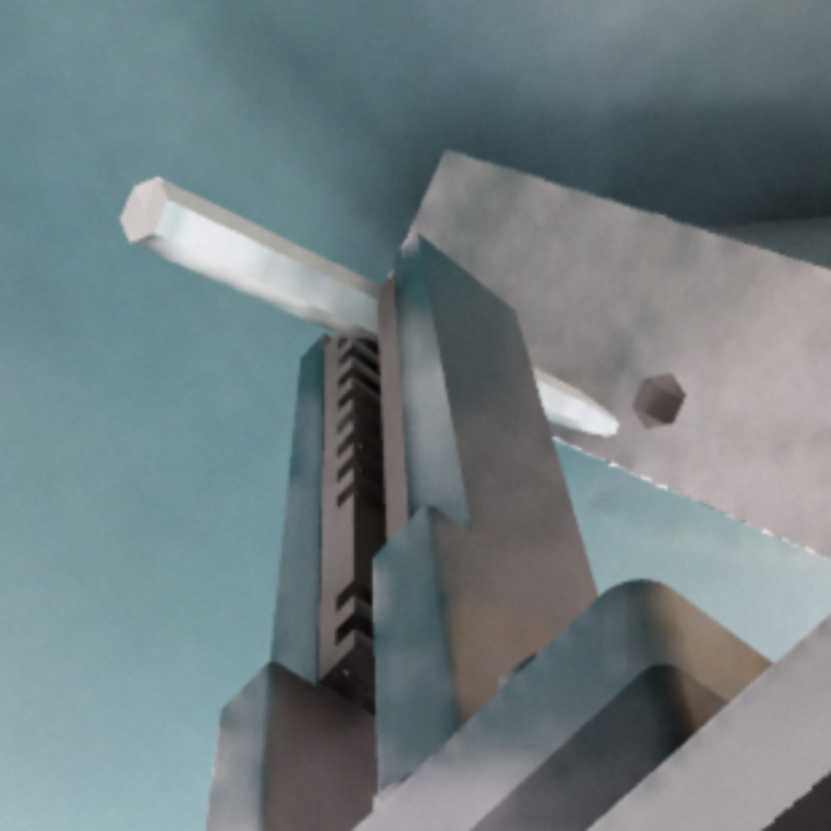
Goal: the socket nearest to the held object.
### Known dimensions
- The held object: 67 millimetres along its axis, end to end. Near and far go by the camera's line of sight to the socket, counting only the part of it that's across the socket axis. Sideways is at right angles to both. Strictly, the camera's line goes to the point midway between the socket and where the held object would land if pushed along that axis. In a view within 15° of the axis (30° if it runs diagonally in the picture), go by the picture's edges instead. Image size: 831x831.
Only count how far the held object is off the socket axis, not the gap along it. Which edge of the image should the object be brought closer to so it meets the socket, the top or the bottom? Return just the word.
top
